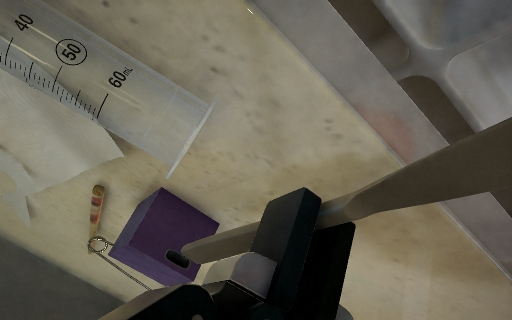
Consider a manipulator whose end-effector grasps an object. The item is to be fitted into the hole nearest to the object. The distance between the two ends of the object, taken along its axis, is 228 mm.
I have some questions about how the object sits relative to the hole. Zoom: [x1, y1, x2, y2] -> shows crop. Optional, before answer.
[110, 200, 230, 320]
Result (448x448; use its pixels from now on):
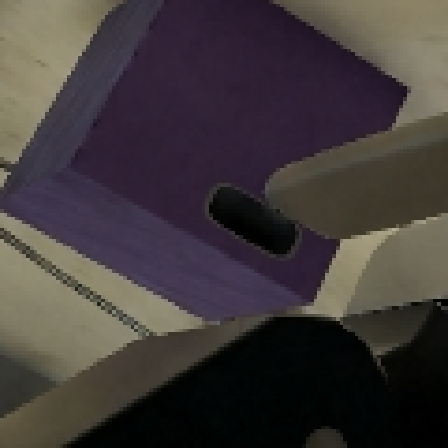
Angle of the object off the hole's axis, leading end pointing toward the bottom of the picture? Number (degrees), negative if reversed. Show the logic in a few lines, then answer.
Leading end at [301, 207]
30 mm back along its center line: [398, 178]
If it were straight, that would be at [398, 179]
The difference has a component of 1.0 px toward the top of the picture
At about 8.05 px/mm, that's 1.0 / 8.05 = 0.1 mm
Its back end leans asin(0.1 / 30) = 0° that way
=> 0
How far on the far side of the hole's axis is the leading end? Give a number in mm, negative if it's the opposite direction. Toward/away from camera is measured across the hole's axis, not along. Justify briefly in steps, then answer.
Leading end at [301, 207], hole at [253, 221]
Gap along the axis ≈ 30.7 mm
Pushed straight in, it lands at [222, 230]
Its miss has a component of 33.0 px nearer to the camera
Scale that way ≈ 5.98 px/mm
Offset = 33.0 / 5.98 = 5.5 mm
=> -5.5
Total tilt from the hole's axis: 0 deg
